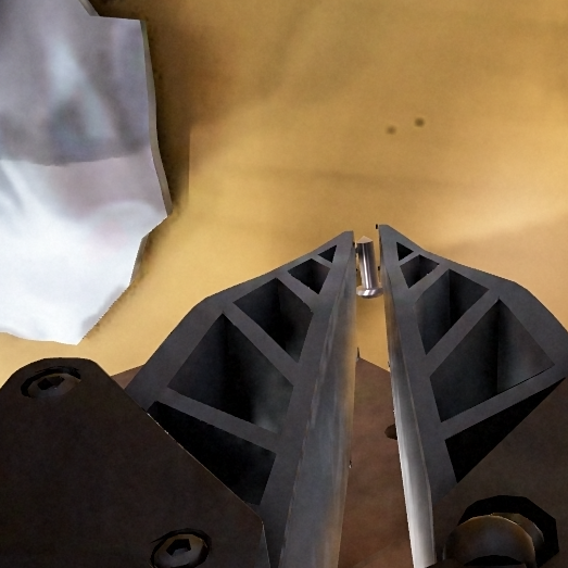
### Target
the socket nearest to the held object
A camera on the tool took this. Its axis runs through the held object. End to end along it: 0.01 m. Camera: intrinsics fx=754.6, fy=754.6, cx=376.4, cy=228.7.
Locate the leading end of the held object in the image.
(372, 296)

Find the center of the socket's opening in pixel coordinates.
(401, 430)

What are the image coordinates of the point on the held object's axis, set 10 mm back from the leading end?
(364, 238)

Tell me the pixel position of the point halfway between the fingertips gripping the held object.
(370, 273)

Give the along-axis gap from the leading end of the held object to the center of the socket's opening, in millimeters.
27.6

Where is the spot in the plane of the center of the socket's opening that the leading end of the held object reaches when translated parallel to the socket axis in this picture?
(393, 443)

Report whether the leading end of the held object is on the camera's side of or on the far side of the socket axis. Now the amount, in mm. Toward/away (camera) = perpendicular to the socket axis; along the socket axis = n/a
4.1 mm to the camera's side

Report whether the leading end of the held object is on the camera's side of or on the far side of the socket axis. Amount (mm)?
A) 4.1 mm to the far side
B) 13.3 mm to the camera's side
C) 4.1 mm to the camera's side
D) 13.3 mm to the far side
C

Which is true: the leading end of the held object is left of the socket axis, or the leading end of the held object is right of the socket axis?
left

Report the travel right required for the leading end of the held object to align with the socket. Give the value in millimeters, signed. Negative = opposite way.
1.8

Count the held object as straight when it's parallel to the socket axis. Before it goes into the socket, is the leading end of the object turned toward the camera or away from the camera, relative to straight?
toward

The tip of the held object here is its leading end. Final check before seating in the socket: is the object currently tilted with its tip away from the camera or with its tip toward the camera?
It is tilted with its tip 6° toward the camera.
